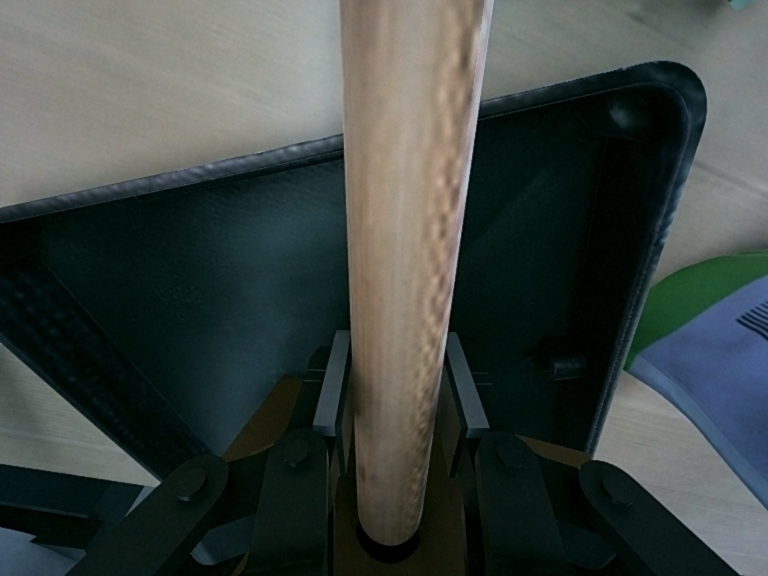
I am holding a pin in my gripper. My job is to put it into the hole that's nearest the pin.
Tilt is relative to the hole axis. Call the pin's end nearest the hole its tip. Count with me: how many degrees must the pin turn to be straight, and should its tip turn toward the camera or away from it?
5 degrees, away from the camera.
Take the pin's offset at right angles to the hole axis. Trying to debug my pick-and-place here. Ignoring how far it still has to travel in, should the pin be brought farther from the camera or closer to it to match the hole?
Closer
